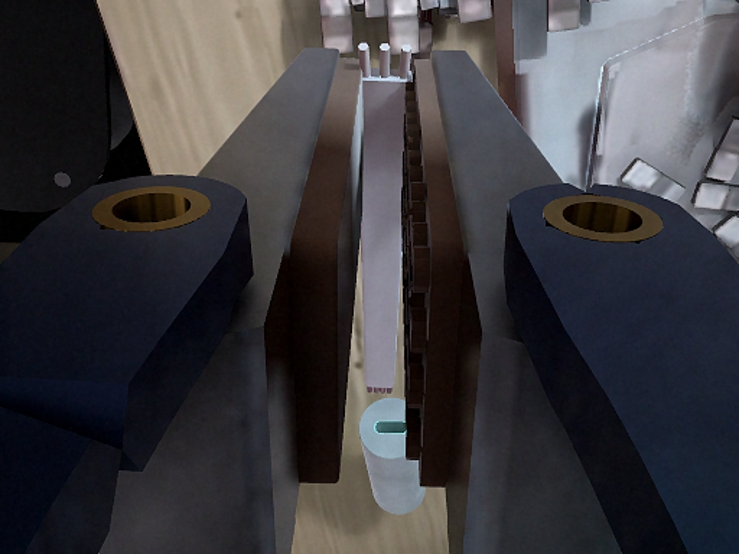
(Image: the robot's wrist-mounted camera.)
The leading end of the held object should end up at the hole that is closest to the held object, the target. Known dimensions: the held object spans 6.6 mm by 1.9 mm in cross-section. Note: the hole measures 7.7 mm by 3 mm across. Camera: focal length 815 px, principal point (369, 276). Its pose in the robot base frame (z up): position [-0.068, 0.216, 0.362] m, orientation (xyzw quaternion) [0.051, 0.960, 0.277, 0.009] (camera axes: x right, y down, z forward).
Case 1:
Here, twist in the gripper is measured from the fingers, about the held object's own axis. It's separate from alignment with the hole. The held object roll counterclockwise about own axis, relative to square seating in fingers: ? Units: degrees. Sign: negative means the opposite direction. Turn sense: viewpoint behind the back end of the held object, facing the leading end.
-1

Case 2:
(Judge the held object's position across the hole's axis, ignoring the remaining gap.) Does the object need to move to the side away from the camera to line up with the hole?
No

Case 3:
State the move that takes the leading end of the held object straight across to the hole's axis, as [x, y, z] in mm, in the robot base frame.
[-1.6, 1.1, 2.1]

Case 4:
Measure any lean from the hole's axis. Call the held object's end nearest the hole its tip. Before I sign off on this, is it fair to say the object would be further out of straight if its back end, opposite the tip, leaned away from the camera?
No

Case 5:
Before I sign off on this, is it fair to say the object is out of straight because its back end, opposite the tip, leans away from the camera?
No

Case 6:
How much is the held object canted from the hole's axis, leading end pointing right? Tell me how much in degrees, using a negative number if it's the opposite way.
-3

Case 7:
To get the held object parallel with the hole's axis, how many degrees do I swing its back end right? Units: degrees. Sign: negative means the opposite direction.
-3

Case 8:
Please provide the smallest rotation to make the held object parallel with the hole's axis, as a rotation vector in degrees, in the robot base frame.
[3, 2, 3]

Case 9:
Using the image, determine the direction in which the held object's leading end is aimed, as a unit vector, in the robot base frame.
[0.08, 0.86, -0.50]

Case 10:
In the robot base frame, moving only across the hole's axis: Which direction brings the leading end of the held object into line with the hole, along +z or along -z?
+z

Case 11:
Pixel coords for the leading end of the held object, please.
(379, 390)

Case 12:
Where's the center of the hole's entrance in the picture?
(390, 427)

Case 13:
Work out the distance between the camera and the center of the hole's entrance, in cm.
20.7 cm

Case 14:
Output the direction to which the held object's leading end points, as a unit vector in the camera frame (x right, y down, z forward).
[0.01, 0.47, 0.88]

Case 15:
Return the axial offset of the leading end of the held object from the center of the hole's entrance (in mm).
18.0 mm

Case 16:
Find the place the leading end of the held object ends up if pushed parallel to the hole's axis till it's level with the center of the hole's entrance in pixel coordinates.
(383, 418)

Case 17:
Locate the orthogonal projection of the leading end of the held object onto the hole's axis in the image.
(387, 399)

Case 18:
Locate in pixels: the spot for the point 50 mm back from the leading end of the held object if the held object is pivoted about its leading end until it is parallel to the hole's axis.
(362, 282)
